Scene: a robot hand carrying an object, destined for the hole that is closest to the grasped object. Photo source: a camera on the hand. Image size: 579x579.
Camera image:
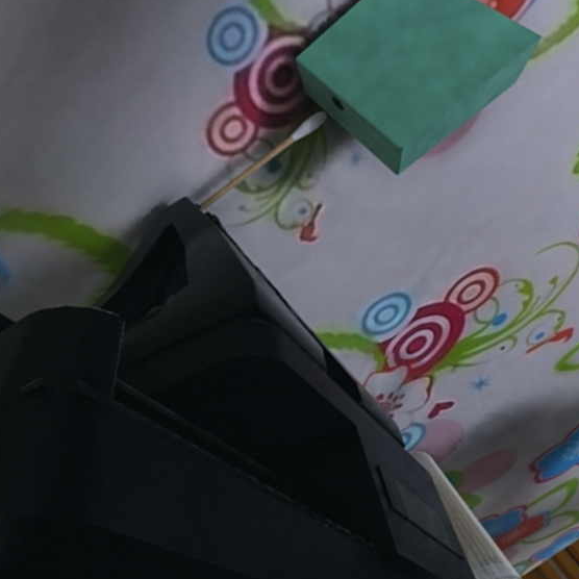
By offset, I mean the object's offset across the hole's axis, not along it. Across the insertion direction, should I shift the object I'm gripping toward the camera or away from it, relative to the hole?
I should shift it toward the camera.

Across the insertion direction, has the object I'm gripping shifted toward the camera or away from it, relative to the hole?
It has shifted away from the camera.

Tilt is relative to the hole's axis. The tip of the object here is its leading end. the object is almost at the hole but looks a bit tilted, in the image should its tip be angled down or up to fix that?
its tip should be angled up.

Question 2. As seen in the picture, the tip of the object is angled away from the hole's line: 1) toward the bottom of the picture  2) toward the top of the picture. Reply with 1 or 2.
1

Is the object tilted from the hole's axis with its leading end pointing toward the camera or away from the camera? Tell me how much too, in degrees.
Toward, 4.2 degrees

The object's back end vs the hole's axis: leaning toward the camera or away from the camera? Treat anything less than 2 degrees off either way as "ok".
Away

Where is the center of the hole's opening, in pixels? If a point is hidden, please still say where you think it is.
[337, 103]

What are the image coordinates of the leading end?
[325, 113]

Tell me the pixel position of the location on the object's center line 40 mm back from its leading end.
[221, 192]

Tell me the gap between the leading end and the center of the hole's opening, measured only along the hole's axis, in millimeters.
2.8 mm

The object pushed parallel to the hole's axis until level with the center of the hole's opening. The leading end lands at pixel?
[333, 107]

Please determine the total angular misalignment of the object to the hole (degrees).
5.5 degrees
